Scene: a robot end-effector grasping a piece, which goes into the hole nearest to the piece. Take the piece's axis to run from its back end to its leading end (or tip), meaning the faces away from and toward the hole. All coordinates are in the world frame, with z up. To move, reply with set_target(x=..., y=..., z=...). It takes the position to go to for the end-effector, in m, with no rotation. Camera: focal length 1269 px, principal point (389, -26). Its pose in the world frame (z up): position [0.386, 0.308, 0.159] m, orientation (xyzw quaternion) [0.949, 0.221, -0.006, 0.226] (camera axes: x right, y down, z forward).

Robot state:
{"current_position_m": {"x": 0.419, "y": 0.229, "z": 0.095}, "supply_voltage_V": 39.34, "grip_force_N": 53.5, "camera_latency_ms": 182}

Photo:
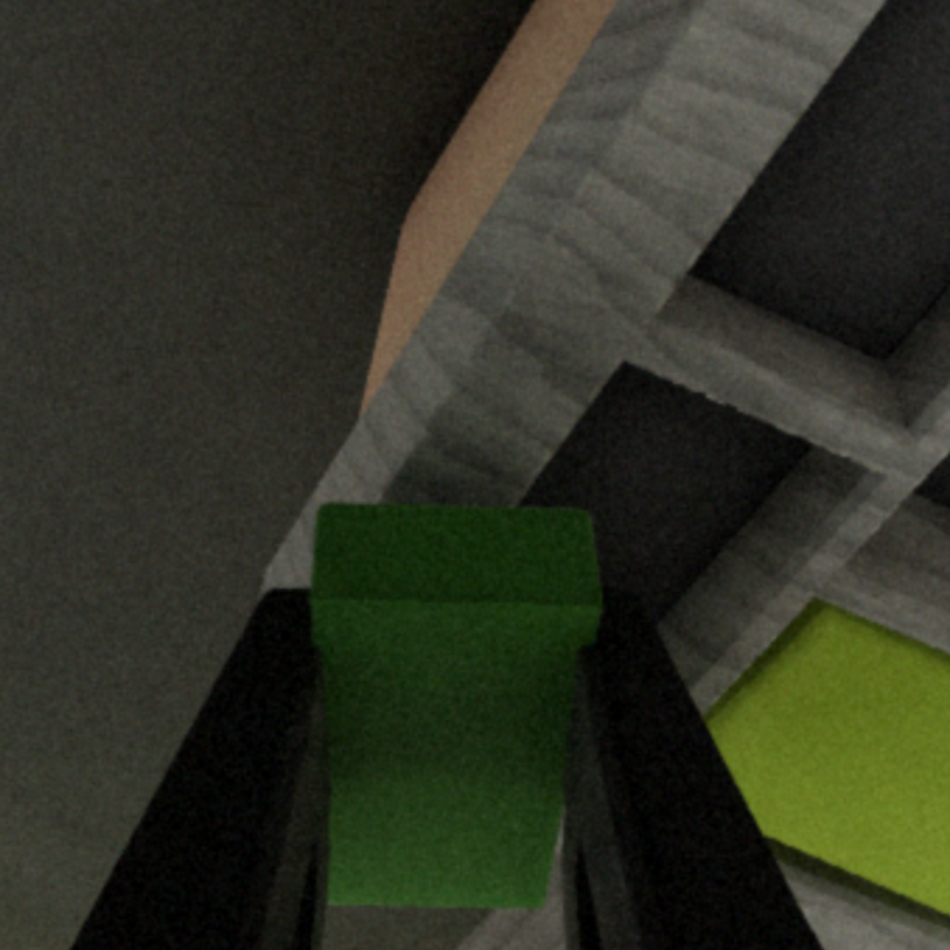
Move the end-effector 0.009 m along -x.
set_target(x=0.410, y=0.229, z=0.095)
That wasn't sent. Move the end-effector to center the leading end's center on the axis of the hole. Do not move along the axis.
set_target(x=0.431, y=0.235, z=0.095)
